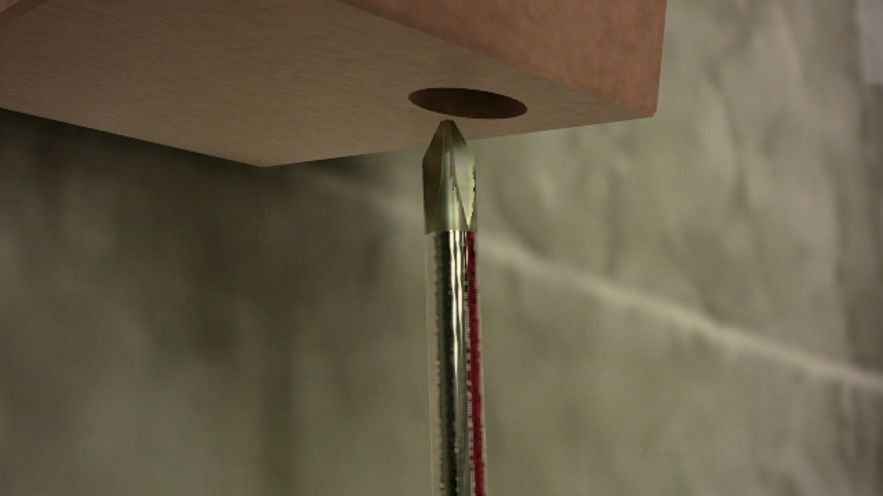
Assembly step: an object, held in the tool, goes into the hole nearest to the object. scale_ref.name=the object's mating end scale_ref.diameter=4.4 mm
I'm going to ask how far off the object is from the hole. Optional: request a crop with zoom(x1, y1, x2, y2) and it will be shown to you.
zoom(210, 0, 670, 460)
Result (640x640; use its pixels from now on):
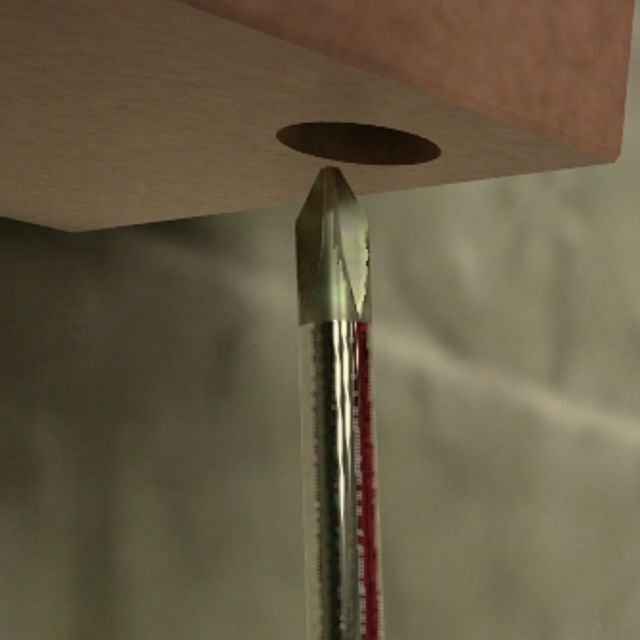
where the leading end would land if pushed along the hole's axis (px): (331, 150)
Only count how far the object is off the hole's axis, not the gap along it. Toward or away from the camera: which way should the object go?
Toward the camera
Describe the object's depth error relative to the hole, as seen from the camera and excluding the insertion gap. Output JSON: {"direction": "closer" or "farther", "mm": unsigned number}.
{"direction": "farther", "mm": 2}
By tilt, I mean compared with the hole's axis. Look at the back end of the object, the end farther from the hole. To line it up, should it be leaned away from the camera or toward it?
Away
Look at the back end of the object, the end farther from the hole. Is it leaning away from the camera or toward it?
Toward it
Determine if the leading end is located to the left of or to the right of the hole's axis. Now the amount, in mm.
left, 2 mm
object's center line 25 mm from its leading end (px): (344, 588)
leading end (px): (329, 168)
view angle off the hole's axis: 76 deg
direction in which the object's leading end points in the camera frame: [-0.03, -0.99, 0.16]
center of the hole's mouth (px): (358, 144)
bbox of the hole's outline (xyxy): [276, 121, 441, 165]
